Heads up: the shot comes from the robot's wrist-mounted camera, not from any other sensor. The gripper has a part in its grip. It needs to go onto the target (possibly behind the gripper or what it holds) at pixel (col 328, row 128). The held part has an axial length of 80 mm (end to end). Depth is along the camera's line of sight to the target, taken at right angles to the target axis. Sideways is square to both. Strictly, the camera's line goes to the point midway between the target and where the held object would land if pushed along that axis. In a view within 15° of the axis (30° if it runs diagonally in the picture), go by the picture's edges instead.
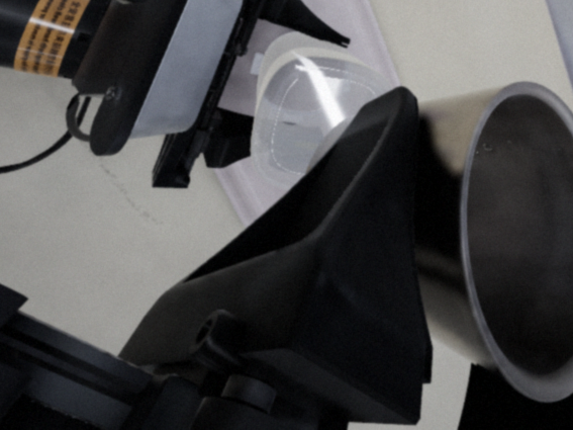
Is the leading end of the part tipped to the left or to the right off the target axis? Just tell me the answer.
left
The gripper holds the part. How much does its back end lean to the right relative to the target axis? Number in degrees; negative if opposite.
+26
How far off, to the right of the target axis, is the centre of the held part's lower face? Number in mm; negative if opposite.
+6.8
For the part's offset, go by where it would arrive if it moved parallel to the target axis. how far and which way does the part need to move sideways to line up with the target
6.8 mm left
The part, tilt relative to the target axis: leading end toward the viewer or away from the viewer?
away
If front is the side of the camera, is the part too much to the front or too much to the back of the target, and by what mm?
Too much to the back, 29.1 mm.
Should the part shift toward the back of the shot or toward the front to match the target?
Toward the front
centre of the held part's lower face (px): [377, 191]
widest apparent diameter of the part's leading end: 179 px
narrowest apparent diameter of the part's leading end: 133 px
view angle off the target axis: 20°
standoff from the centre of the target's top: 20.0 mm
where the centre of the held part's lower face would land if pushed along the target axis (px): [366, 171]
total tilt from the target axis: 27°
